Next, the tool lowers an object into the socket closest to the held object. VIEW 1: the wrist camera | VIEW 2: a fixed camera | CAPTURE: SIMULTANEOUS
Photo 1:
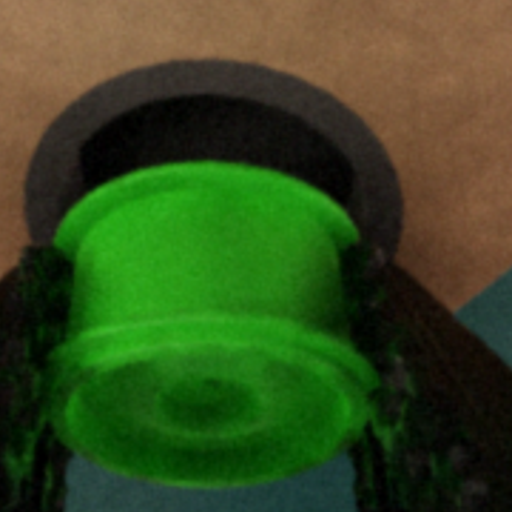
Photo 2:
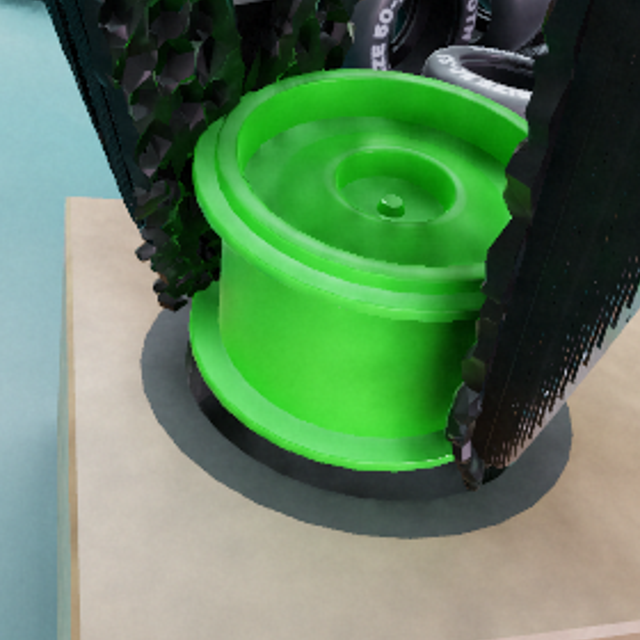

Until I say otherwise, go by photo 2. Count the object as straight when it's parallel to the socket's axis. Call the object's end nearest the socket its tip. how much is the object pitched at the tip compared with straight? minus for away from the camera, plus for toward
-11°
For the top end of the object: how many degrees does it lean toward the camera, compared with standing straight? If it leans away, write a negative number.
+11°
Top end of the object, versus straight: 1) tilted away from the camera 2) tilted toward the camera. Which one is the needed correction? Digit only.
1
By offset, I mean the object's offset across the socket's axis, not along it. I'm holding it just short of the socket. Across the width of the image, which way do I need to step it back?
To the right.
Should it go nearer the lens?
No
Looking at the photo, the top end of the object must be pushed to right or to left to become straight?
right
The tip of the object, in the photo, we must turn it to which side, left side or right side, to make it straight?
left
